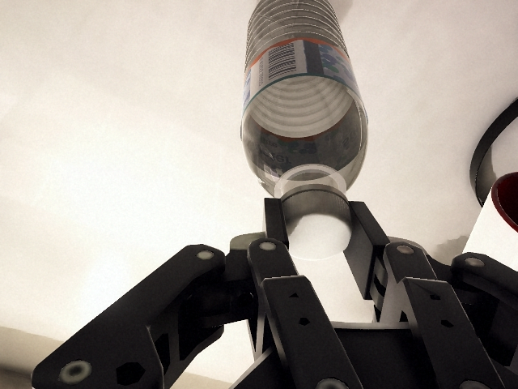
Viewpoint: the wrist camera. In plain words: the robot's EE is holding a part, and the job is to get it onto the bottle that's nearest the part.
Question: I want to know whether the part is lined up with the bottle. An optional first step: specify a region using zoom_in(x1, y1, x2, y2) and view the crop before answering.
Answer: zoom_in(240, 90, 400, 250)
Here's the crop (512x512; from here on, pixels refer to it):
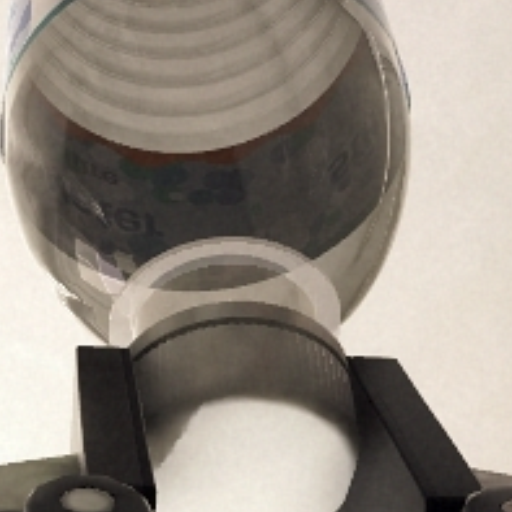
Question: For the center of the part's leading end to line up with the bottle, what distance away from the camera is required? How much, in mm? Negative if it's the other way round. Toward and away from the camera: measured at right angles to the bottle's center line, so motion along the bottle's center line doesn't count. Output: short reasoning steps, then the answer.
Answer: Leading end at [230, 387], bottle at [224, 333]
Gap along the axis ≈ 15.0 mm
Pushed straight on, it lands at [221, 307]
Its miss has a component of 26.0 px toward the camera
Scale that way ≈ 5.27 px/mm
Offset = 26.0 / 5.27 = 4.9 mm
Final answer: 4.9
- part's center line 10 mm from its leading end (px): [236, 446]
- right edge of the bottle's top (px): [342, 320]
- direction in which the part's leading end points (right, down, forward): [0.02, -0.69, 0.72]
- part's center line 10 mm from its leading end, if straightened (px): [236, 446]
